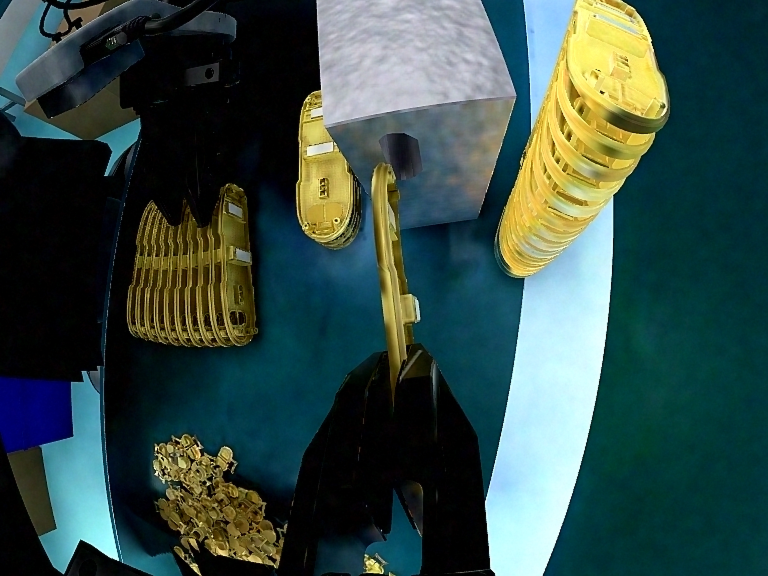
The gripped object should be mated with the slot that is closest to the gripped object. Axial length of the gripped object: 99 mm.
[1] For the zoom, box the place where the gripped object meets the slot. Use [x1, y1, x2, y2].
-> [230, 90, 520, 380]
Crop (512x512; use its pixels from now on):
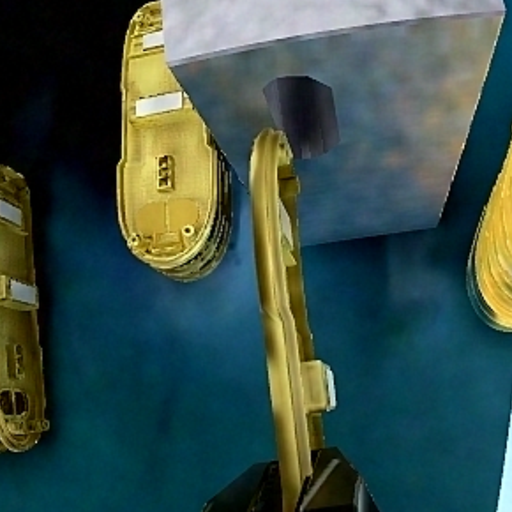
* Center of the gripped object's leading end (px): [272, 139]
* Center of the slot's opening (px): [306, 121]
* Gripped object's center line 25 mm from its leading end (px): [289, 268]
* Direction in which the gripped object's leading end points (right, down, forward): [-0.11, -0.99, 0.09]
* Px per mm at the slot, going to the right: 5.4
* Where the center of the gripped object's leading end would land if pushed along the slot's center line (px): [271, 130]
